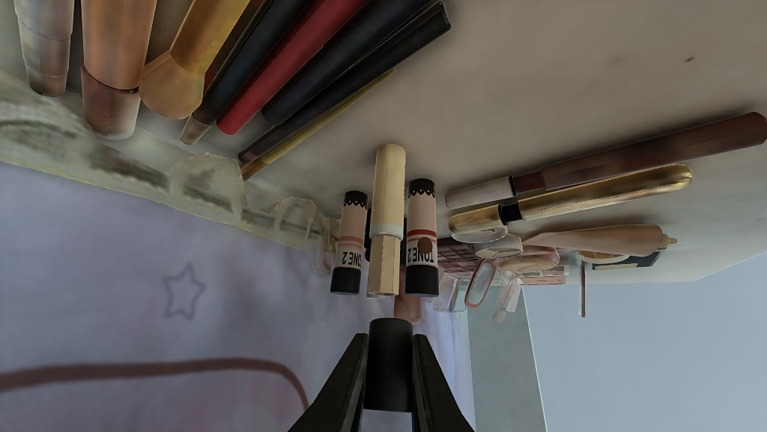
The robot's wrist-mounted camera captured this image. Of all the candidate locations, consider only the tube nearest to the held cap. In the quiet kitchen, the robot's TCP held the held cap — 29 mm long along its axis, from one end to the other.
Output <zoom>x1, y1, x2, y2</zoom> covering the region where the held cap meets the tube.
<zoom>270, 252, 450, 432</zoom>
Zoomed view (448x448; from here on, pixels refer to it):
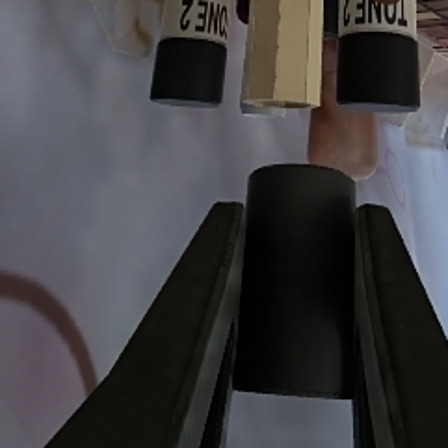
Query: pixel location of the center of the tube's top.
(280, 104)
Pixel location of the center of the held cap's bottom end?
(301, 177)
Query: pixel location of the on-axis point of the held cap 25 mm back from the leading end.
(294, 359)
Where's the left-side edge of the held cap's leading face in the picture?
(248, 174)
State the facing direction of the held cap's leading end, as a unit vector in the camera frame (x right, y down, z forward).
[0.06, -0.78, 0.62]
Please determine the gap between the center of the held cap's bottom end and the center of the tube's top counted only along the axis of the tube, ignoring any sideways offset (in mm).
11.8 mm
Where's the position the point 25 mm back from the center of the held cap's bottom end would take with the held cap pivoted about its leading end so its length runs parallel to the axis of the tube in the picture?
(294, 354)
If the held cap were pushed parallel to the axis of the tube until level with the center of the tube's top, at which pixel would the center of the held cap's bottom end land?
(304, 106)
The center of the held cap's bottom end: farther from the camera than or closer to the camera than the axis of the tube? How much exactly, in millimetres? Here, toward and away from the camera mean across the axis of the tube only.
Unclear from this view: somewhere between 7.0 mm closer and 7.0 mm farther. A closer look or another angle would help.
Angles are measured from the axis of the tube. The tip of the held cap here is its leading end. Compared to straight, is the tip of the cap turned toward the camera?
No
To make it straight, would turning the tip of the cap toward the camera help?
Yes
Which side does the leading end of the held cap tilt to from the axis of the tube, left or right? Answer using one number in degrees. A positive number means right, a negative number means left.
0
